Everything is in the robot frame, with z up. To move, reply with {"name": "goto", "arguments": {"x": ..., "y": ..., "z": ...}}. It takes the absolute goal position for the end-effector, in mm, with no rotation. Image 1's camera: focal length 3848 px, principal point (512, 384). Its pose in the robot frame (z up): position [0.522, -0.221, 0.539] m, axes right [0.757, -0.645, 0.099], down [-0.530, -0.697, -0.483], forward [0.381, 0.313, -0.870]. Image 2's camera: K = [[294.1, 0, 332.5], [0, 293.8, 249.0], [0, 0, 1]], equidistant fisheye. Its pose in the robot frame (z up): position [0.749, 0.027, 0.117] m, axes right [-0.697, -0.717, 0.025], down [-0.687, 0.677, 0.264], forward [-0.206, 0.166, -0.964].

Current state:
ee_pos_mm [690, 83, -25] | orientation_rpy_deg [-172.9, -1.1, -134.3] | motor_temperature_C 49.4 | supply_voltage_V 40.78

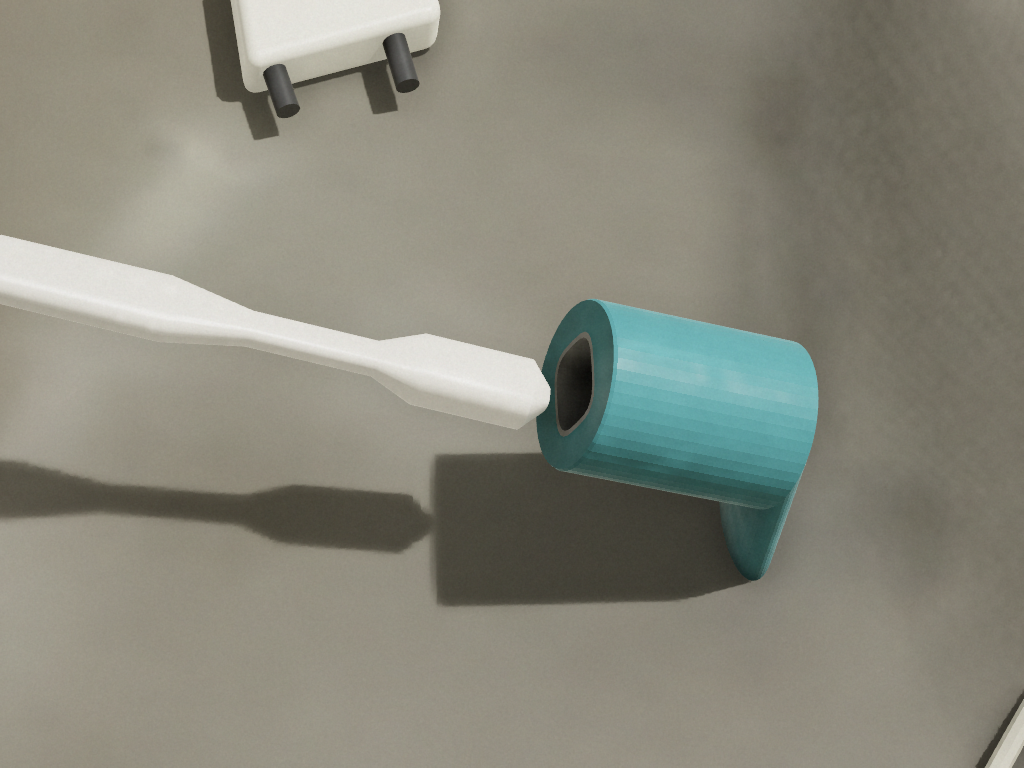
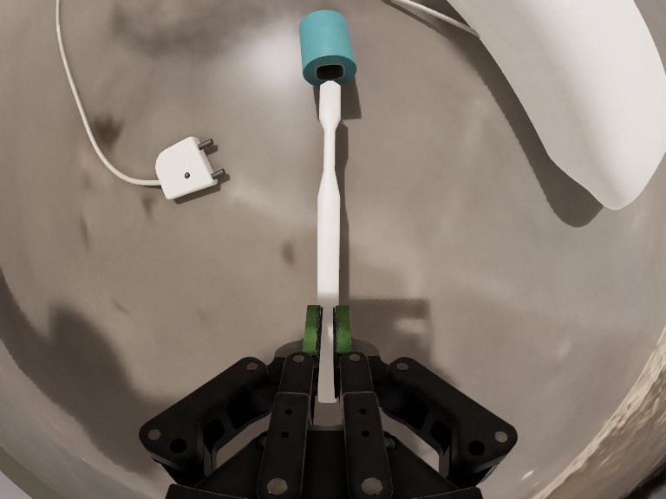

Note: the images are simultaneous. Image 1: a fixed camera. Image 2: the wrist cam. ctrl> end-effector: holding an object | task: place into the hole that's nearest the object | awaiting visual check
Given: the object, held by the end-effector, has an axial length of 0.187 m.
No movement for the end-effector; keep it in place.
{"name": "goto", "arguments": {"x": 690, "y": 83, "z": -25}}
